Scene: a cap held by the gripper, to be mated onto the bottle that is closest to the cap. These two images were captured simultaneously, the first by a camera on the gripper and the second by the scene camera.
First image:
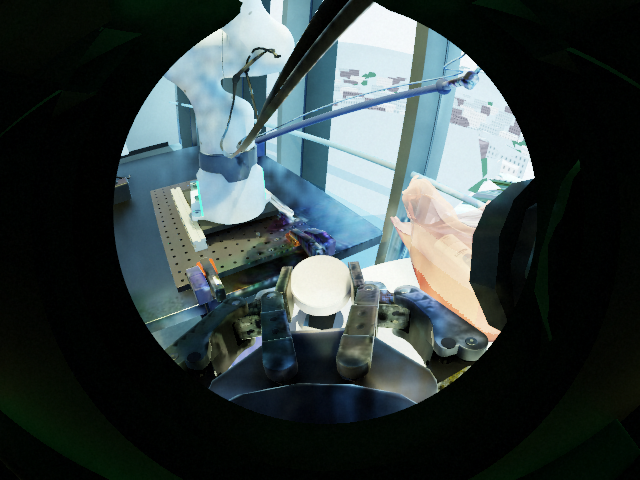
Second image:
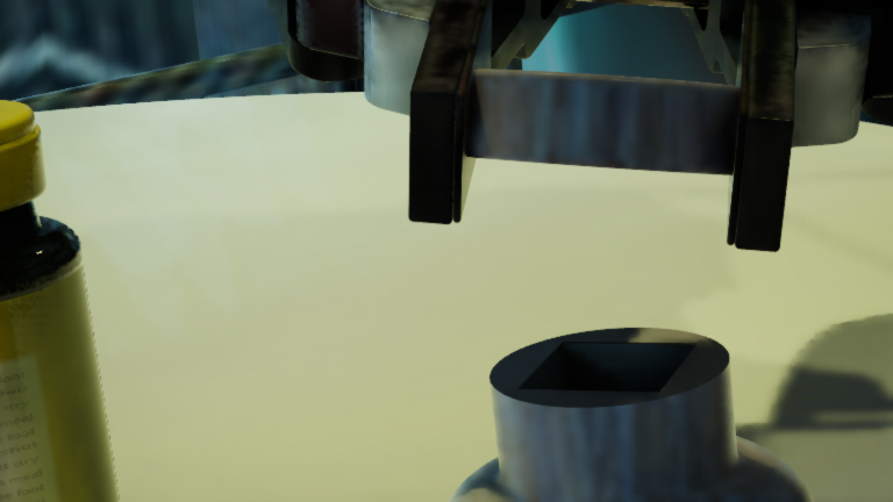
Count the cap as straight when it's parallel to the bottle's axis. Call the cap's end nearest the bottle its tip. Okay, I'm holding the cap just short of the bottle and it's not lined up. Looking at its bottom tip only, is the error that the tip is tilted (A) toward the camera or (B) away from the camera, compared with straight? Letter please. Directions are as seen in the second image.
A
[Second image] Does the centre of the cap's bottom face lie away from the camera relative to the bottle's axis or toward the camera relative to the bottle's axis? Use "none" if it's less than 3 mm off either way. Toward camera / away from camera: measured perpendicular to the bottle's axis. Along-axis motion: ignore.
none
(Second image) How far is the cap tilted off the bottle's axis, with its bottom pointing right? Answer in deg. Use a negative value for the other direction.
-9
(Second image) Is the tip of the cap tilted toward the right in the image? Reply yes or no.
no
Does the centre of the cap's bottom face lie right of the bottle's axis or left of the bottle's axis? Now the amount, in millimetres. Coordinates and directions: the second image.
2 mm right
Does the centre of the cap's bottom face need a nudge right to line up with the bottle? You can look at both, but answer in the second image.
no
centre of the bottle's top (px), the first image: [320, 318]
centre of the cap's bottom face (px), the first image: [321, 289]
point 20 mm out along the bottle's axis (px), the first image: [322, 299]
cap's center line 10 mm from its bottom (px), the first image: [320, 281]
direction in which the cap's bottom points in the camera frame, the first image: [0.06, 0.66, 0.75]
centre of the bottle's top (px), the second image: [608, 365]
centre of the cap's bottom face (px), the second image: [601, 165]
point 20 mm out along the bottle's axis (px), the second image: [596, 233]
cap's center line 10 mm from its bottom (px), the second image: [606, 94]
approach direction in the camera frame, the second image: [0.11, 0.96, 0.27]
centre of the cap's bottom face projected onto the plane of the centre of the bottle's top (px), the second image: [620, 365]
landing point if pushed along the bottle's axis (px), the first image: [318, 317]
